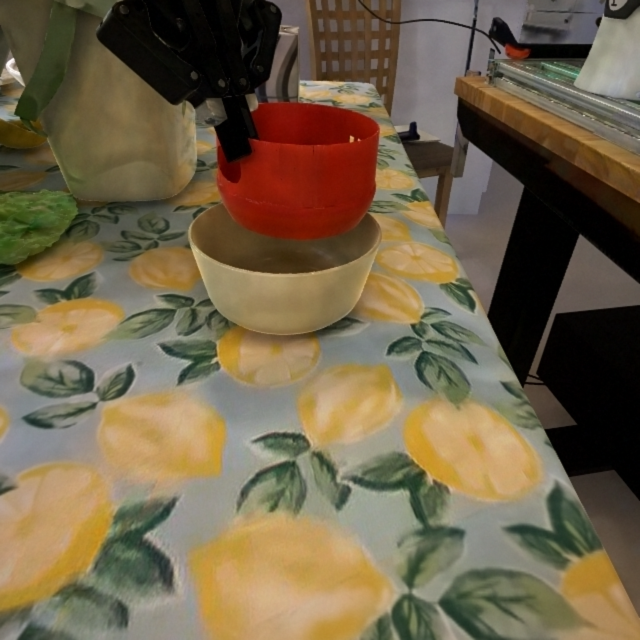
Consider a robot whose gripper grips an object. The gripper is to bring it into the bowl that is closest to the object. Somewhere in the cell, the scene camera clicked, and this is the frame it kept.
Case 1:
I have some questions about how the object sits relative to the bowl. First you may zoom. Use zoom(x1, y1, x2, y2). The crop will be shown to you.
zoom(40, 70, 420, 450)
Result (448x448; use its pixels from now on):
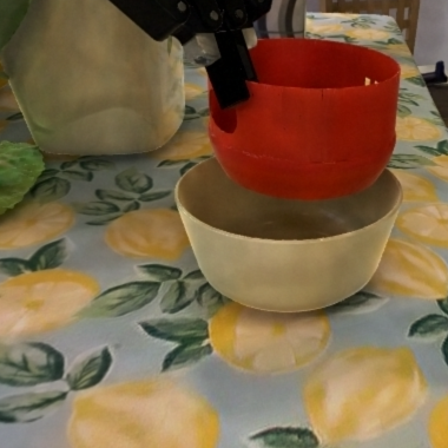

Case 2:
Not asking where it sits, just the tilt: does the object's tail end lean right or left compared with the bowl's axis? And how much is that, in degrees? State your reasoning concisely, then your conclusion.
Lower end at [302, 165]
50 mm back along its center line: [303, 91]
If it were straight, that would be at [302, 91]
The difference has a component of 1.0 px right
At about 1.57 px/mm, that's 1.0 / 1.57 = 0.6 mm
Its tail end leans asin(0.6 / 50) = 1° that way, so its lower end points left
=> Right, 1°

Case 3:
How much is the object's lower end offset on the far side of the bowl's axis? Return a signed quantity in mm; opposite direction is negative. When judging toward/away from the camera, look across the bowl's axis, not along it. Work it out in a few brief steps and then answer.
Lower end at [302, 165], bowl at [290, 185]
Gap along the axis ≈ 2.0 mm
Pushed straight in, it lands at [302, 168]
Its miss has a component of 17.6 px away from the camera
Scale that way ≈ 0.62 px/mm
Offset = 17.6 / 0.62 = 28.4 mm
=> 28.4

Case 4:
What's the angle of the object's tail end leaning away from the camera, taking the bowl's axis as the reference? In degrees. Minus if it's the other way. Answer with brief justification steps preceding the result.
If it were straight, the object would be seen about 67° from end-on
It's seen about 67° from end-on
Its tail end leans 67 - 67 = 0°
=> 0
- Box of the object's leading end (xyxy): [223, 136, 379, 200]
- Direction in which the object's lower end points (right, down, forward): [-0.05, 0.82, 0.57]
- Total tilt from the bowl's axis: 1°
